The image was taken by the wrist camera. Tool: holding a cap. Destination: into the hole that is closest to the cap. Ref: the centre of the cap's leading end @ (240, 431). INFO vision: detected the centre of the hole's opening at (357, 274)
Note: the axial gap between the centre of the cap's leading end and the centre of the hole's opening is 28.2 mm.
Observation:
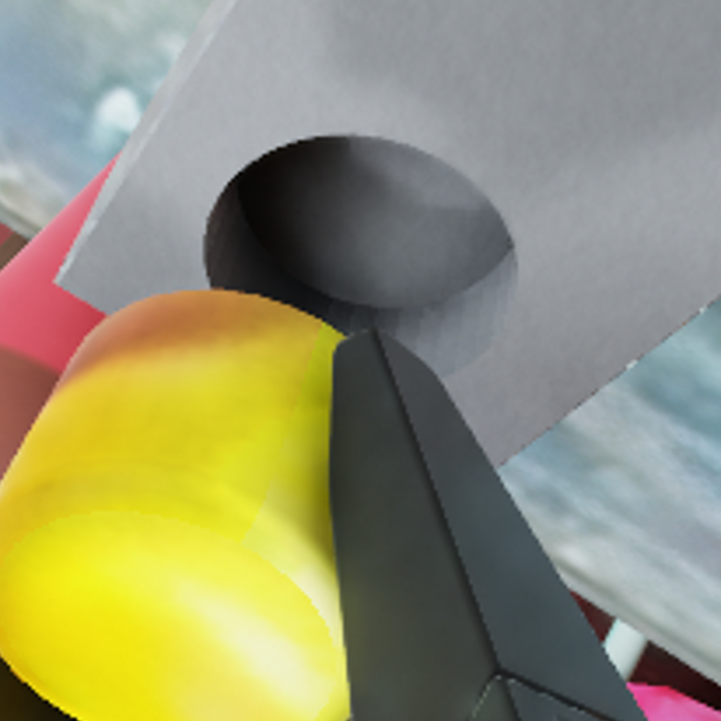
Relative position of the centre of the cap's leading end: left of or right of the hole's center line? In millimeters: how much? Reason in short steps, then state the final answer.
Leading end at (240, 431), hole at (357, 274)
Gap along the axis ≈ 28.2 mm
Pushed straight in, it lands at (297, 251)
Its miss has a component of 63.6 px left
Scale that way ≈ 9.05 px/mm
Offset = 63.6 / 9.05 = 7.0 mm
=> 7.0 mm left

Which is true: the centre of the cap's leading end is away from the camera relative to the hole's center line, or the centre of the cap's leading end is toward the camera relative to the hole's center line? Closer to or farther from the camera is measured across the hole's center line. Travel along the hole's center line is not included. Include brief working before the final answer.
Leading end at (240, 431), hole at (357, 274)
Gap along the axis ≈ 28.2 mm
Pushed straight in, it lands at (297, 251)
Its miss has a component of 6.4 px toward the camera
Scale that way ≈ 7.18 px/mm
Offset = 6.4 / 7.18 = 0.9 mm
=> toward

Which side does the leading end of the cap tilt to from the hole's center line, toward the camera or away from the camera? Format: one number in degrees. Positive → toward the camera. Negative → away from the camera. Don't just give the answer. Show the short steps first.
Leading end at (240, 431)
20 mm back along its center line: (184, 582)
If it were straight, that would be at (187, 598)
The difference has a component of 13.2 px toward the camera
At about 6.82 px/mm, that's 13.2 / 6.82 = 1.9 mm
Its back end leans asin(1.9 / 20) = 5° that way, so its leading end points away from the camera
=> -5

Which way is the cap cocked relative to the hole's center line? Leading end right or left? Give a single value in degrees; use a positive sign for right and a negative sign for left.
+2

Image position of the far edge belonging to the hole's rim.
(322, 383)

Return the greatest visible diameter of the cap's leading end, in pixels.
349

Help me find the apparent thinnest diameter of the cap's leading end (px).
259

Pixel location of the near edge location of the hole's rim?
(399, 142)

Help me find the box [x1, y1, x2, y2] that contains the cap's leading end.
[75, 282, 414, 554]

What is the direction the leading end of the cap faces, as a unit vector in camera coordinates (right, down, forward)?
[0.22, -0.66, 0.72]

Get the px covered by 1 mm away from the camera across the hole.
7.1
